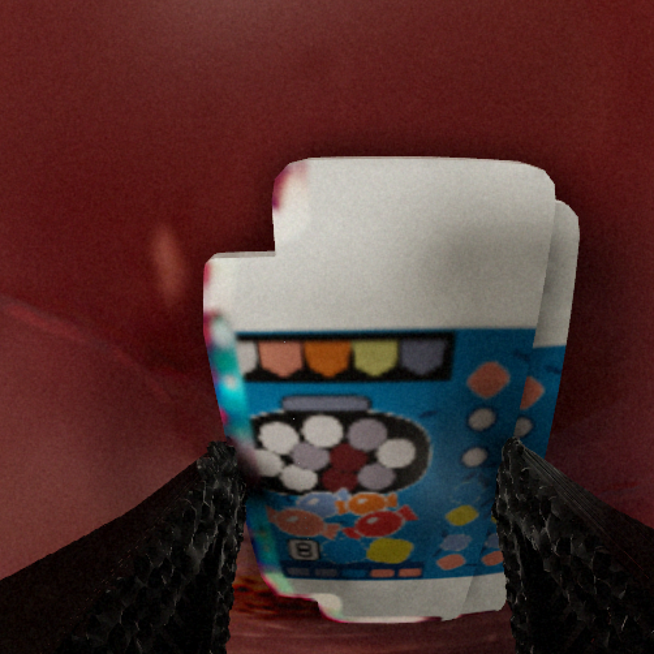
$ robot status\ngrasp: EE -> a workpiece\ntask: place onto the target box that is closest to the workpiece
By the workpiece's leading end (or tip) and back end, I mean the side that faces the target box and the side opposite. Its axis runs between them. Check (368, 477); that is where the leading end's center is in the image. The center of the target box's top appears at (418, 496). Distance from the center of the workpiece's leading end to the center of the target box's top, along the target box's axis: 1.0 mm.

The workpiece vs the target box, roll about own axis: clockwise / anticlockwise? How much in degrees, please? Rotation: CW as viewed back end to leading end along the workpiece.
4.0 deg clockwise
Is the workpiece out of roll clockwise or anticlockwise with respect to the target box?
clockwise
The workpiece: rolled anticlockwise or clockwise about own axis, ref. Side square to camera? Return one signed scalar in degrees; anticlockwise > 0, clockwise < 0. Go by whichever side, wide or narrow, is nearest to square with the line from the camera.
-0.7
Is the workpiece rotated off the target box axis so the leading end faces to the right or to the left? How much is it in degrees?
0.3 deg right
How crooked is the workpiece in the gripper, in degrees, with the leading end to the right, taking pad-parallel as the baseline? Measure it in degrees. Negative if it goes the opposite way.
0.2
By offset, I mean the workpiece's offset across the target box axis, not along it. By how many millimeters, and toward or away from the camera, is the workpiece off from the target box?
9.0 mm toward the camera.
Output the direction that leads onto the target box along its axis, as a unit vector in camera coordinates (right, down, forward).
[-0.03, -0.44, 0.90]
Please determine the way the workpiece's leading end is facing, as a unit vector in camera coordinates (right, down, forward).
[-0.02, -0.44, 0.90]
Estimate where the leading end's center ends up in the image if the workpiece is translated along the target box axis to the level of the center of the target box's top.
(368, 474)
